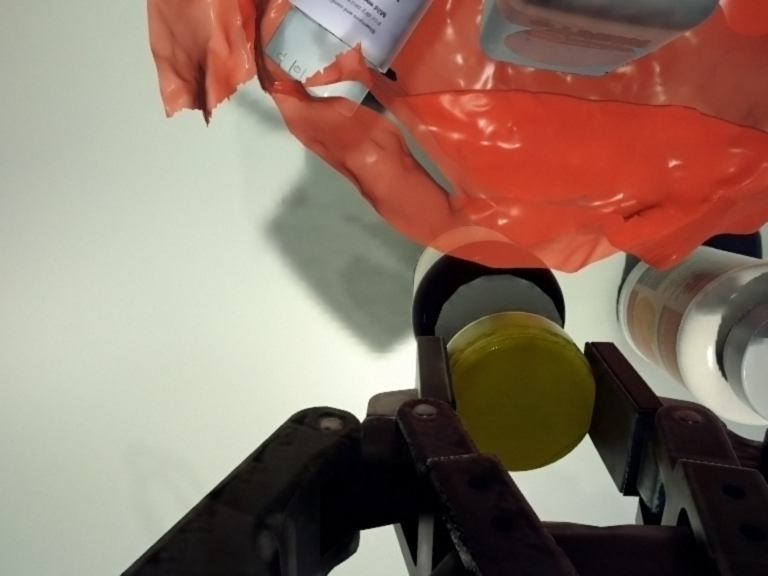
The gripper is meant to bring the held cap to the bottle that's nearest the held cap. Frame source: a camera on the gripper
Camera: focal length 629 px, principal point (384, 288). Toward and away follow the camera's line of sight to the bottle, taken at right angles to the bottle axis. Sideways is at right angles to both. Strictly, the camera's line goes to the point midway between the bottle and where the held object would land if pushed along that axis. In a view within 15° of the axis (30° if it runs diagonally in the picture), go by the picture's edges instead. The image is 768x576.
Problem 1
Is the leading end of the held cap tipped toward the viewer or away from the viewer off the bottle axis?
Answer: toward
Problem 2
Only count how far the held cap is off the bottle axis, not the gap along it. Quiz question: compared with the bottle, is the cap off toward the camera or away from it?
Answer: Away from it
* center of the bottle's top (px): (498, 337)
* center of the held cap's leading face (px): (509, 379)
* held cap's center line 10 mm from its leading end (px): (515, 398)
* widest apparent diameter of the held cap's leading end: 148 px
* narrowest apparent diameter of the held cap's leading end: 128 px
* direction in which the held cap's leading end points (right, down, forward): [0.02, -0.35, 0.94]
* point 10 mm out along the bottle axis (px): (503, 346)
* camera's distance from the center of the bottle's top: 18.0 cm
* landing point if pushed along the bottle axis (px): (505, 370)
